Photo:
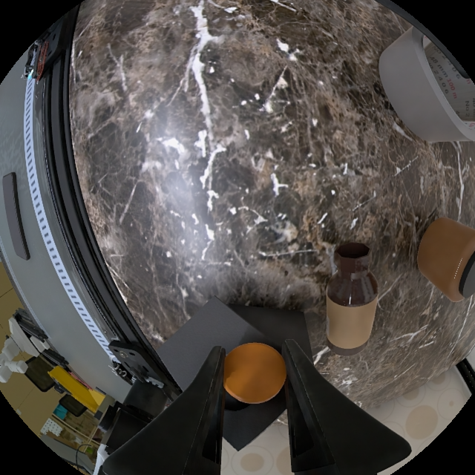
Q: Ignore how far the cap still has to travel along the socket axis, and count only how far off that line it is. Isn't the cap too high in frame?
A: Yes
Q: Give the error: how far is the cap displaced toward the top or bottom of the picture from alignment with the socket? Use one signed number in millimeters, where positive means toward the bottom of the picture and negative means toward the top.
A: -8 mm
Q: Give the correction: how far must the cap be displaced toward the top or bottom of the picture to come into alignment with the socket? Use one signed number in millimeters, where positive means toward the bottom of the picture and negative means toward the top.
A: +8 mm
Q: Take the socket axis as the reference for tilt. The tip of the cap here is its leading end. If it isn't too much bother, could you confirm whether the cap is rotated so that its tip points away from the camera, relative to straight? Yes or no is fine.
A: Yes
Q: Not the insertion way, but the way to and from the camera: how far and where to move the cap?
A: 13 mm farther from the camera
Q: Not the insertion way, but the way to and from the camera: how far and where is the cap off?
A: 13 mm too close to the camera
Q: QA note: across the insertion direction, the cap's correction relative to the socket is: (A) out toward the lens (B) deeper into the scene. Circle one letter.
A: B
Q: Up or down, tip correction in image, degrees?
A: Up 8°
